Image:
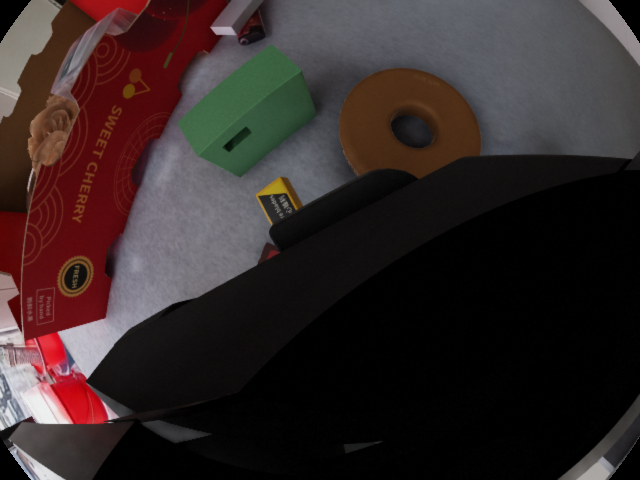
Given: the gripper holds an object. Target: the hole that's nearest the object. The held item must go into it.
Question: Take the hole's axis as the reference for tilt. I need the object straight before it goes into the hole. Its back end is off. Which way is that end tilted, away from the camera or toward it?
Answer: Away from the camera.
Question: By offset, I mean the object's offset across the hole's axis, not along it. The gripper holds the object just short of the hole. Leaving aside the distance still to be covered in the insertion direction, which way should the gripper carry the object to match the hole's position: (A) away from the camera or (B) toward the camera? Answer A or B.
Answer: A
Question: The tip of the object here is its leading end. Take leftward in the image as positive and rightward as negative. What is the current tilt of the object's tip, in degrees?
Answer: -8°
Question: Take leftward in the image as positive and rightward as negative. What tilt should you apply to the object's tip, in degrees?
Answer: 8°
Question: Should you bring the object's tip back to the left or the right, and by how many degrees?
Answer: The left, 8°
